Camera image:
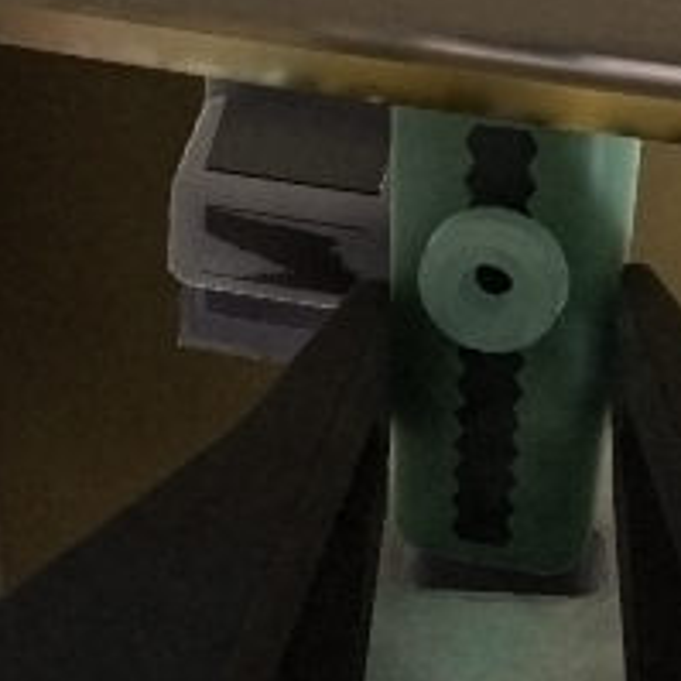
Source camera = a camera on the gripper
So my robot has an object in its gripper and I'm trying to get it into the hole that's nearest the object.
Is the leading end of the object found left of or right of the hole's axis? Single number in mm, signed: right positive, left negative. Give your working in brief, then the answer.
Leading end at (493, 541), hole at (506, 555)
Gap along the axis ≈ 2.0 mm
Pushed straight in, it lands at (492, 553)
Its miss has a component of 14.3 px left
Scale that way ≈ 8.15 px/mm
Offset = 14.3 / 8.15 = 1.8 mm
Answer: -1.8
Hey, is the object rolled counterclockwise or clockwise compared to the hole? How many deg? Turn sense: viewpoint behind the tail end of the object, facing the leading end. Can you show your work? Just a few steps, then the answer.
Across its leading end, its midline runs from (410, 525) to (578, 555)
Matched to the hole, that would run from (407, 536) to (579, 544)
So it's rolled about 13° clockwise
Answer: clockwise, 13°
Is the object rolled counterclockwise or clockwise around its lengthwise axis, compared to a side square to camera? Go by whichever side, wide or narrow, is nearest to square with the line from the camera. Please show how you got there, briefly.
Across its leading end, its midline runs from (410, 525) to (578, 555)
Square to the camera, that would run from (407, 535) to (579, 545)
So it's rolled about 11° clockwise
Answer: clockwise
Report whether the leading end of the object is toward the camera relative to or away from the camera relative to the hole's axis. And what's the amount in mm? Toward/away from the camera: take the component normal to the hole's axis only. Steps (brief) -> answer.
Leading end at (493, 541), hole at (506, 555)
Gap along the axis ≈ 2.0 mm
Pushed straight in, it lands at (492, 553)
Its miss has a component of 1.7 px away from the camera
Scale that way ≈ 5.06 px/mm
Offset = 1.7 / 5.06 = 0.3 mm
Answer: away, 0.3 mm
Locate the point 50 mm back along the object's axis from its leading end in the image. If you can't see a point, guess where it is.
(517, 161)
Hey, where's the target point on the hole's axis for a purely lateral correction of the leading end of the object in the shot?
(507, 543)
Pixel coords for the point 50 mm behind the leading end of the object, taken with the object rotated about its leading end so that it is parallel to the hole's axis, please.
(520, 161)
